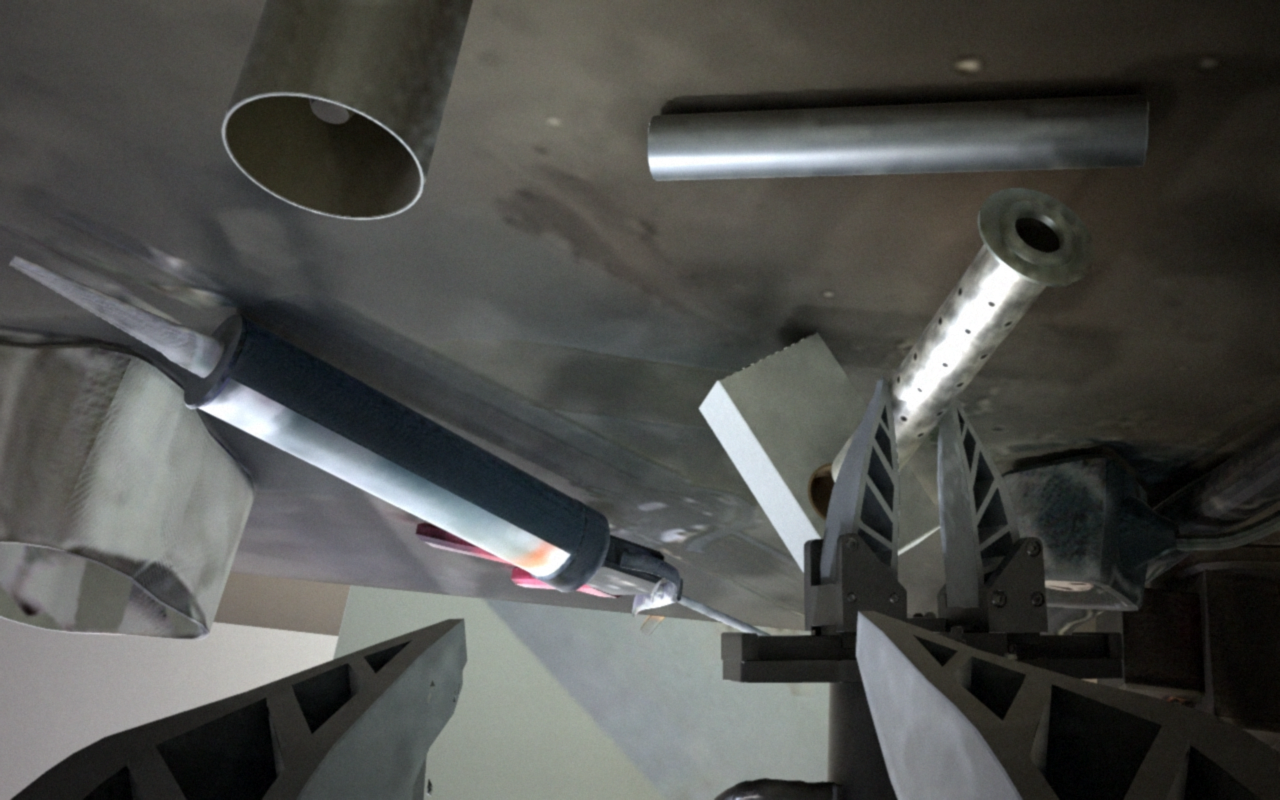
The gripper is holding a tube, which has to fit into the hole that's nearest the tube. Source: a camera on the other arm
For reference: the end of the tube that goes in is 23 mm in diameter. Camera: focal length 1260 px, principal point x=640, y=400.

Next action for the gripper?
Swing the tube's tail end 8° down in the image, pivoting on its leading end. Then push it straight in.

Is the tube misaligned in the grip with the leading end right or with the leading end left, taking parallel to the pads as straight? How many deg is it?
0°

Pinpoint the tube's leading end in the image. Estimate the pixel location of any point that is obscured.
x=858, y=475

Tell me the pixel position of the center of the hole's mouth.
x=839, y=494

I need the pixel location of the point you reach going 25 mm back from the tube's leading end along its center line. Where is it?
x=882, y=443

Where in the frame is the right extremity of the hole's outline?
x=868, y=496

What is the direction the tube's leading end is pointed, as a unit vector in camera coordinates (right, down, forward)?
[-0.22, 0.53, 0.82]

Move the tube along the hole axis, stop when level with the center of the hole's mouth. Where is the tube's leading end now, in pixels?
x=839, y=493

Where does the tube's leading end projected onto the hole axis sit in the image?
x=858, y=476
